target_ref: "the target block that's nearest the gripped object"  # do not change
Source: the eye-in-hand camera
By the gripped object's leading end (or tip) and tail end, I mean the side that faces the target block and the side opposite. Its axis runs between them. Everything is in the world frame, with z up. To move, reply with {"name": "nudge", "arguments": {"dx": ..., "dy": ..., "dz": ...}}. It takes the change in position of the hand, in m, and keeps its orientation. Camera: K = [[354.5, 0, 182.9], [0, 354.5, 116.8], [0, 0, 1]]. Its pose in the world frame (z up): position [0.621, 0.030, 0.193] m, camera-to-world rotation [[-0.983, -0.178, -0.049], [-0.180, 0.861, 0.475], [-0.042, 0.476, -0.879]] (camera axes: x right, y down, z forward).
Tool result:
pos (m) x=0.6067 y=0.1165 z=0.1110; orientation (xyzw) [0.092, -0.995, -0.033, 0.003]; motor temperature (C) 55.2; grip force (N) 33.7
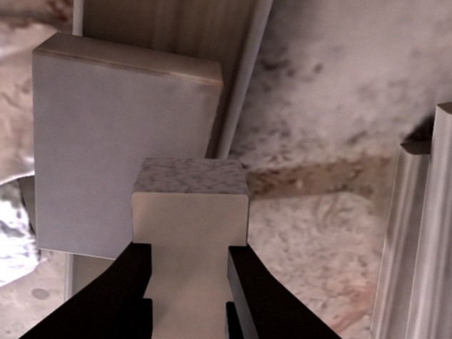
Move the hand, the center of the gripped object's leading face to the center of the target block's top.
{"name": "nudge", "arguments": {"dx": 0.0308, "dy": 0.0086, "dz": -0.0334}}
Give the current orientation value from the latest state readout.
[0.092, -0.995, -0.033, 0.003]
